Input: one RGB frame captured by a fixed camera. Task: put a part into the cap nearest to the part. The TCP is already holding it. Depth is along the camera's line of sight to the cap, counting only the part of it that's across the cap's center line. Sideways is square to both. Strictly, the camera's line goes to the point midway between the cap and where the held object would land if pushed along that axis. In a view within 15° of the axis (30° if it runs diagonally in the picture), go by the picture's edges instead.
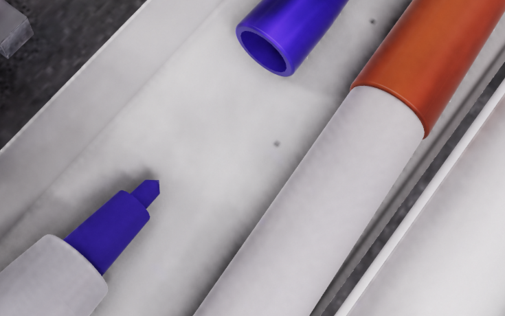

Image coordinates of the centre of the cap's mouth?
[263, 51]
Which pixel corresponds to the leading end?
[159, 180]
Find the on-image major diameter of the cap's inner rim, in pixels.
57
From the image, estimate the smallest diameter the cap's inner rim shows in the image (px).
21
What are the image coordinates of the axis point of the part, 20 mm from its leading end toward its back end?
[85, 254]
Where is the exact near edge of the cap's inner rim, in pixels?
[270, 43]
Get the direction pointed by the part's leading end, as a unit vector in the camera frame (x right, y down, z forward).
[0.58, -0.65, 0.50]
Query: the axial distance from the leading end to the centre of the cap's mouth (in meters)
0.0332
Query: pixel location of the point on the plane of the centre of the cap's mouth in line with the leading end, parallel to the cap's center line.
[262, 61]
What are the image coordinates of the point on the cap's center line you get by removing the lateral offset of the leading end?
[157, 172]
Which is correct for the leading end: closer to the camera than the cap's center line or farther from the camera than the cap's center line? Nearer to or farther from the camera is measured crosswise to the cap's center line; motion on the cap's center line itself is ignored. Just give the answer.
Farther
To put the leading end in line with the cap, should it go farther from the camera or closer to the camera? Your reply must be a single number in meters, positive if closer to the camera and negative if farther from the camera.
0.0043
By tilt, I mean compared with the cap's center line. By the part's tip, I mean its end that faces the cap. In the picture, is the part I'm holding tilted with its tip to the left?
No
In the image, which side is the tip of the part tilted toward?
Right
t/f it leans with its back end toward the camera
true
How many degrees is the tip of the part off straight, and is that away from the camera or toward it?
8°, away from the camera
